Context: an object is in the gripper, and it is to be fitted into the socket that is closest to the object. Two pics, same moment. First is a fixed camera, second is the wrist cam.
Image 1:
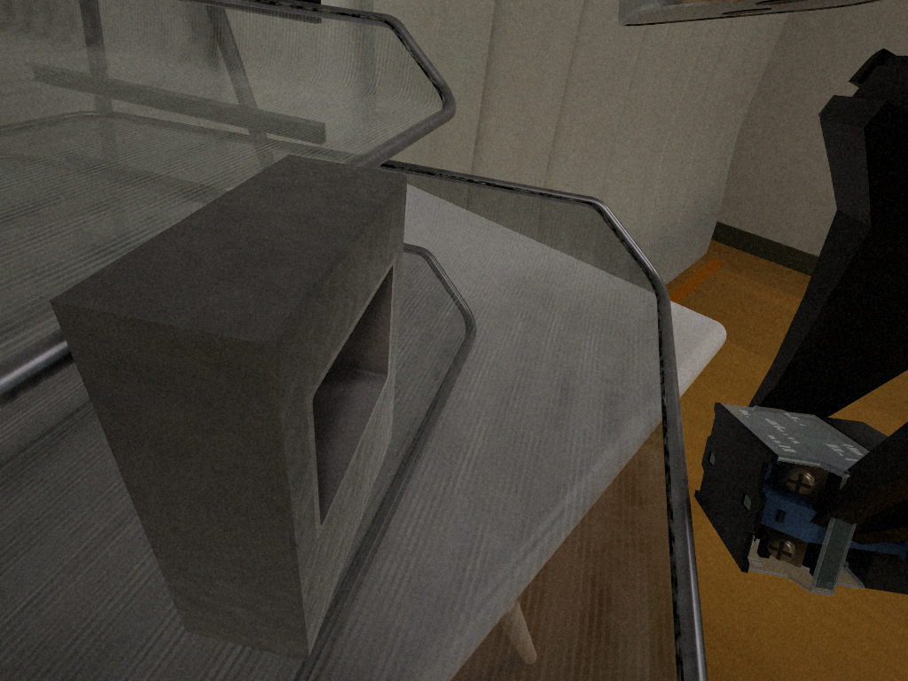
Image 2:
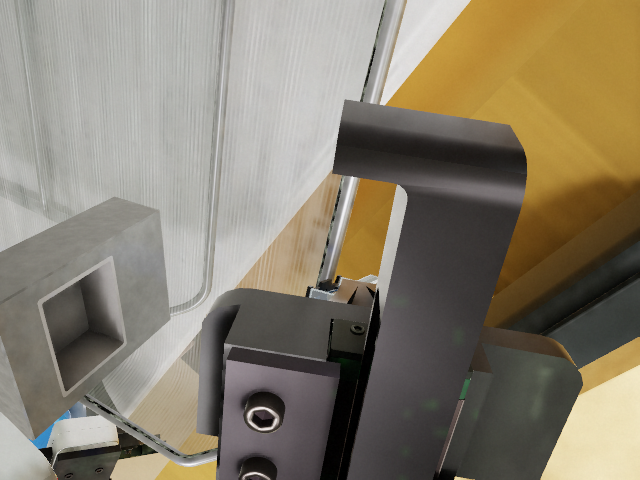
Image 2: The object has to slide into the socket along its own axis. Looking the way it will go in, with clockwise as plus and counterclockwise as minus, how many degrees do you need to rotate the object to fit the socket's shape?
-21°
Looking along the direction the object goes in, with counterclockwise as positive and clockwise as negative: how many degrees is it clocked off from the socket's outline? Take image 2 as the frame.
-21°
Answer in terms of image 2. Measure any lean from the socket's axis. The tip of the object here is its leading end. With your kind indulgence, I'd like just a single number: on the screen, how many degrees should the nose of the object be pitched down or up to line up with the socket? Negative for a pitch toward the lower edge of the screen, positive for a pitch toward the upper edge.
-3°
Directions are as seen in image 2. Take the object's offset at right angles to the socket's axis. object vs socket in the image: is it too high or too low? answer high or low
high
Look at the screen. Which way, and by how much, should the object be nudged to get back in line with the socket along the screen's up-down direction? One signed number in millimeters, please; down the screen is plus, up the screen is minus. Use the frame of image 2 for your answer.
+30.2 mm
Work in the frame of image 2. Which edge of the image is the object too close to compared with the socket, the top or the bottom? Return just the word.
top
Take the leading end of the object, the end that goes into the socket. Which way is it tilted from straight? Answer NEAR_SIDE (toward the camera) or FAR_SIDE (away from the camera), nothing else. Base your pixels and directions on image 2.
FAR_SIDE
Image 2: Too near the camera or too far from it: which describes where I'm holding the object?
Too far from it.
